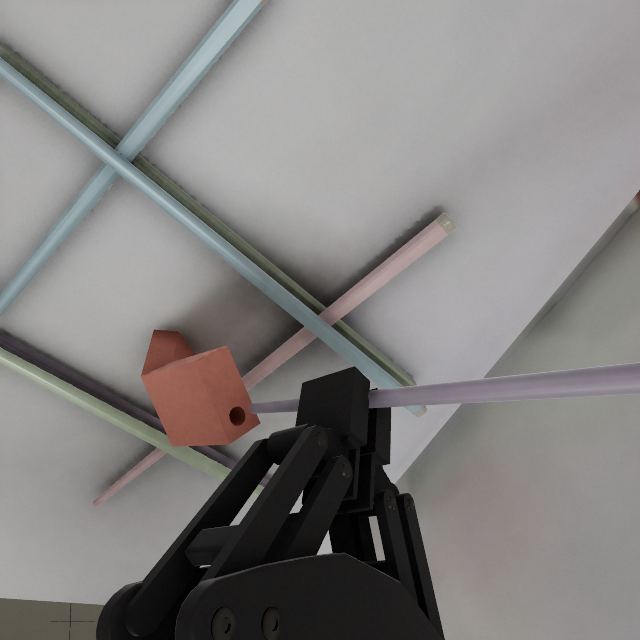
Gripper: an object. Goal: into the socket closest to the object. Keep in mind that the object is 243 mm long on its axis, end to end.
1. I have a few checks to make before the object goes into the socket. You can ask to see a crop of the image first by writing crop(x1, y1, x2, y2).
crop(210, 360, 310, 460)
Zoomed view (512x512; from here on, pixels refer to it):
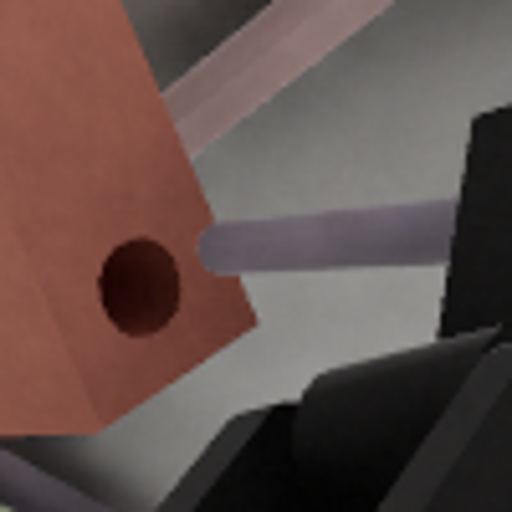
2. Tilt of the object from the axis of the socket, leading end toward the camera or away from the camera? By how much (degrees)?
6° toward
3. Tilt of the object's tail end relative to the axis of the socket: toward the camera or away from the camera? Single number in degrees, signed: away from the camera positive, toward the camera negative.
6
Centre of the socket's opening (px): (140, 287)
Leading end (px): (209, 249)
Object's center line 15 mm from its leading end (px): (371, 236)
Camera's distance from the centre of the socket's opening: 17.2 cm
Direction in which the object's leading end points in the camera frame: [-0.76, 0.17, 0.63]
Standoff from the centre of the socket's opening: 8.3 mm
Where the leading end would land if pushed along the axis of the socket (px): (139, 257)
